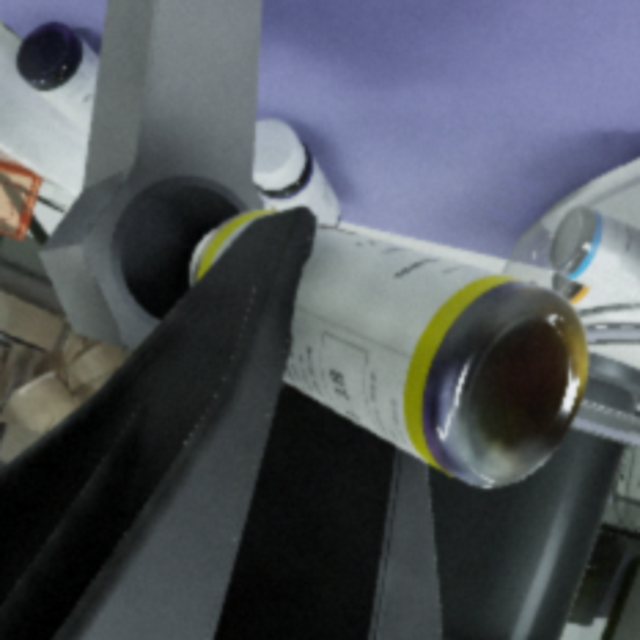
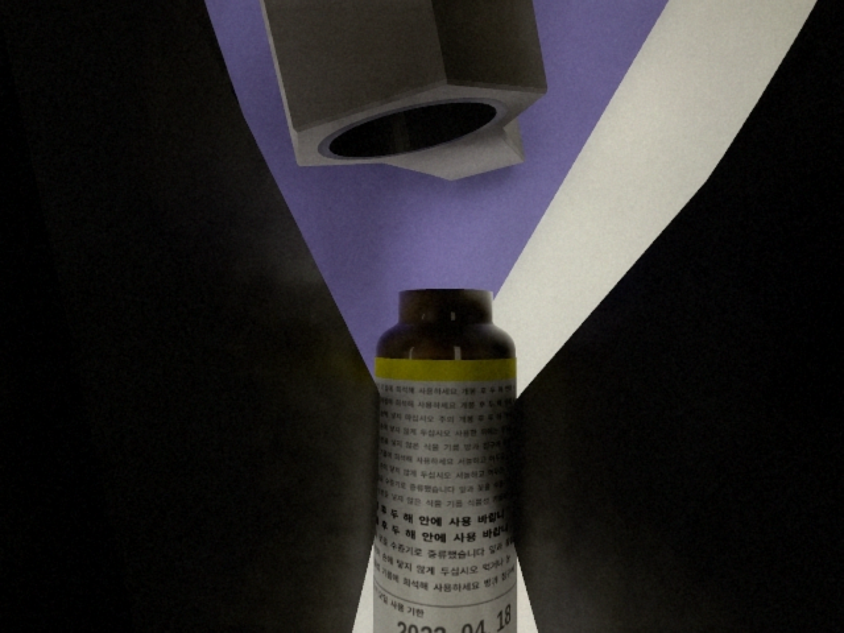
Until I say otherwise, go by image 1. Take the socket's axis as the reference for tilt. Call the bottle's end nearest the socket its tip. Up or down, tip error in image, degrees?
Up 13°

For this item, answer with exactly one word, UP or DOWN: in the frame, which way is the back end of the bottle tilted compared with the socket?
DOWN

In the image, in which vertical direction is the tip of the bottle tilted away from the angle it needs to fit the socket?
Up

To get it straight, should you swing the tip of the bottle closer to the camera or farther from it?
farther

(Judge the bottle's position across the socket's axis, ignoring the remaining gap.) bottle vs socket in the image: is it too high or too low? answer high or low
low

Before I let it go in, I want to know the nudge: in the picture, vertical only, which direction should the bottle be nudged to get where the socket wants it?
Up

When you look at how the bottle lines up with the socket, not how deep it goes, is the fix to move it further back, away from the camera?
Yes

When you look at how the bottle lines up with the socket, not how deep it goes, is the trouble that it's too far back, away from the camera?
No
